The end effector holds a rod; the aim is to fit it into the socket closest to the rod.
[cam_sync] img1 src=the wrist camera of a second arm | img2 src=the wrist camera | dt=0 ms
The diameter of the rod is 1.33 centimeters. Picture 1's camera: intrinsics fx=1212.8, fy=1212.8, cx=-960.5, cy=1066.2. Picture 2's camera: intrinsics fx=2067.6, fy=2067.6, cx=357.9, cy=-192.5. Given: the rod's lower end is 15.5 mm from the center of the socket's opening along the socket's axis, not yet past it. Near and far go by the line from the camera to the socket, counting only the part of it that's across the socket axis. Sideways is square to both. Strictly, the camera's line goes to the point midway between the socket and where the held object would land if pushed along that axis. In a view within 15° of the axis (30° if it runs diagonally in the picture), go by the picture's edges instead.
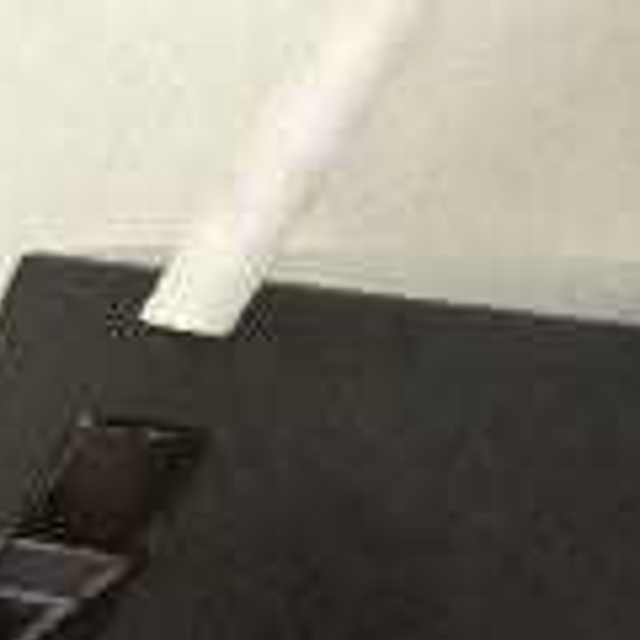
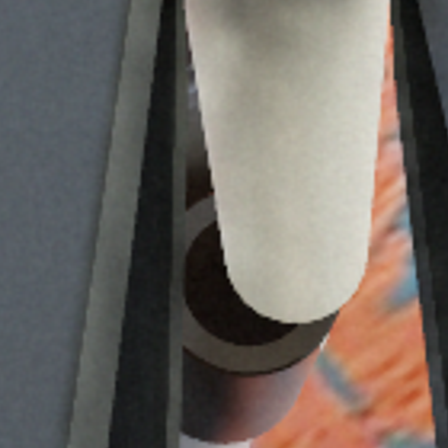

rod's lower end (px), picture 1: (183, 325)
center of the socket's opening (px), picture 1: (145, 426)
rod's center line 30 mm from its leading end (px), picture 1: (318, 110)
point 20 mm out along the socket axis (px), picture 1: (212, 297)
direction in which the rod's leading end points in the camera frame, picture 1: [-0.09, 0.74, 0.67]
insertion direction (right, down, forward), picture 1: [-0.02, 0.80, 0.61]
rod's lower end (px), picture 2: (296, 251)
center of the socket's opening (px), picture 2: (248, 278)
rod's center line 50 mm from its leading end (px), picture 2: (289, 75)
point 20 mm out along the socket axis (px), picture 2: (265, 219)
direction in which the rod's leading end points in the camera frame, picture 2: [-0.02, 0.45, 0.89]
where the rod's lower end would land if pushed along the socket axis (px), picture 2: (281, 295)
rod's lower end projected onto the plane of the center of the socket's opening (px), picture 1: (132, 423)
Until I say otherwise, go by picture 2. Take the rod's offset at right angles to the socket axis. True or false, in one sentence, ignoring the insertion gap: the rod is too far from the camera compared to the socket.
False, it is not too far from the camera.
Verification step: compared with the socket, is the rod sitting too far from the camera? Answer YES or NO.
NO
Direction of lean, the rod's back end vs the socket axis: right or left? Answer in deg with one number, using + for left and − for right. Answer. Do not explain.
5.3
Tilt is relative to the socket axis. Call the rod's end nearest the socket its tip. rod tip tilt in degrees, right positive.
5.3
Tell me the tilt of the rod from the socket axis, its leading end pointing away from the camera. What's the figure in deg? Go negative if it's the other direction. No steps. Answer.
3.4
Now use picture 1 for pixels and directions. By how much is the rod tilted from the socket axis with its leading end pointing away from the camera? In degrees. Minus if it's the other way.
1.5
